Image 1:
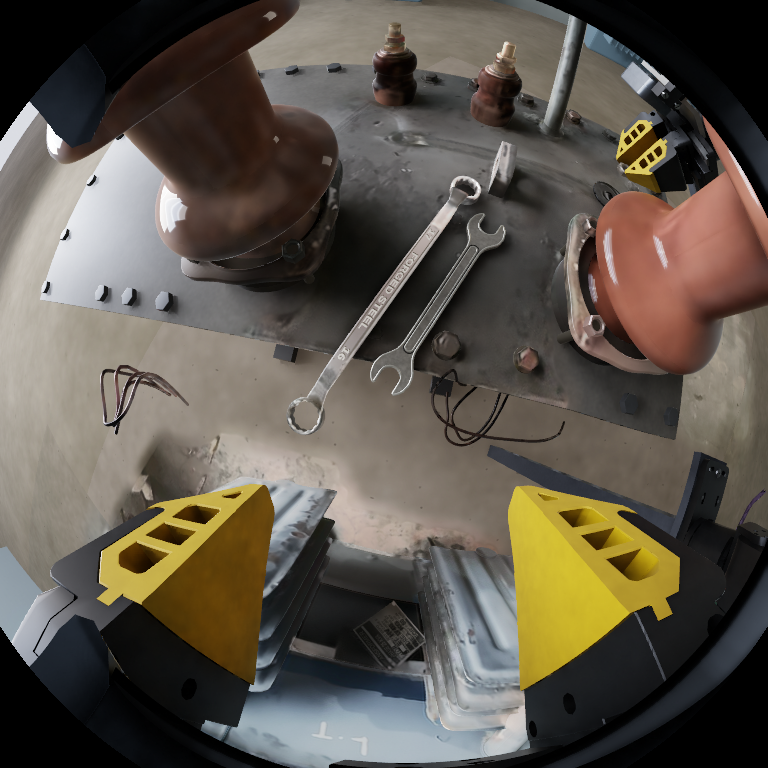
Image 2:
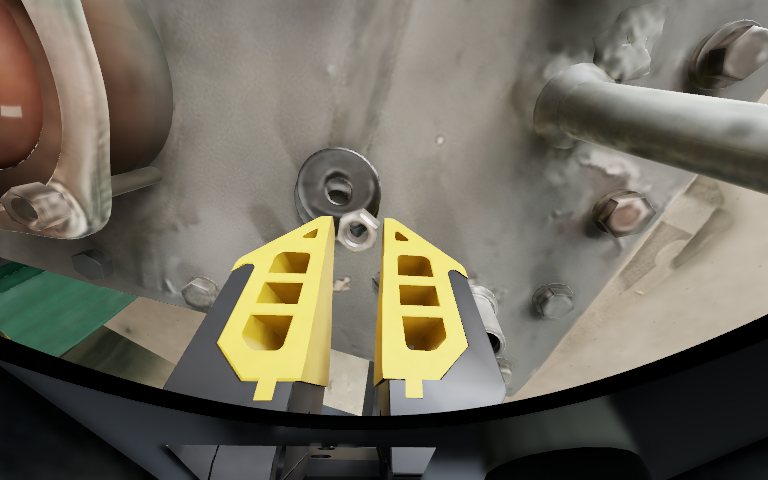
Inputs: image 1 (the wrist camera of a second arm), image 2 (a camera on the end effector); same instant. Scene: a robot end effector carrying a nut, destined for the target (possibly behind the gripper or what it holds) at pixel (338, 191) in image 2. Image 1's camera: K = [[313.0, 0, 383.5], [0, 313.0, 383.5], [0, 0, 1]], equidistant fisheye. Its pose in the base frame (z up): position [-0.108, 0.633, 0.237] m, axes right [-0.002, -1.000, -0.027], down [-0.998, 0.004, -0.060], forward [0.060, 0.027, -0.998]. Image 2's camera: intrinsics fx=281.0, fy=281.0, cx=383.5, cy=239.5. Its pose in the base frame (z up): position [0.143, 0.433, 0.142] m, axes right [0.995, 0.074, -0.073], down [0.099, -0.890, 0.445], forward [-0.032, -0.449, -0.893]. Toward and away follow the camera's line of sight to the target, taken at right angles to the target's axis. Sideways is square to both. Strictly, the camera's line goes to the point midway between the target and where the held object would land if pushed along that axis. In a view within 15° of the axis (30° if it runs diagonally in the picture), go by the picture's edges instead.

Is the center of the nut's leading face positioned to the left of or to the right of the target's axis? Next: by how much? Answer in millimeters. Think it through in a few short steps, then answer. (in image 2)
Leading end at (360, 228), target at (338, 191)
Gap along the axis ≈ 31.2 mm
Pushed straight on, it lands at (369, 203)
Its miss has a component of 32.3 px right
Scale that way ≈ 1.97 px/mm
Offset = 32.3 / 1.97 = 16.4 mm
So: 16.4 mm right
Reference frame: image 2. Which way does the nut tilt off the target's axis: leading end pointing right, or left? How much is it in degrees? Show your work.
Leading end at (360, 228)
10 mm back along its center line: (355, 236)
If it were straight, that would be at (356, 238)
The difference has a component of 1.6 px left
At about 2.6 px/mm, that's 1.6 / 2.6 = 0.6 mm
Its tail end leans asin(0.6 / 10) = 3° that way, so its leading end points right
So: 3° right
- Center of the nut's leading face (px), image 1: (622, 171)
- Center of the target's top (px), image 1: (609, 196)
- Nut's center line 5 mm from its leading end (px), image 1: (624, 169)
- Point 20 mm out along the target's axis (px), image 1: (618, 187)
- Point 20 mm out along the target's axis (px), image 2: (329, 204)
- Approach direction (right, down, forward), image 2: [0.07, -0.44, 0.89]
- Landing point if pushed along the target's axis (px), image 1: (608, 186)
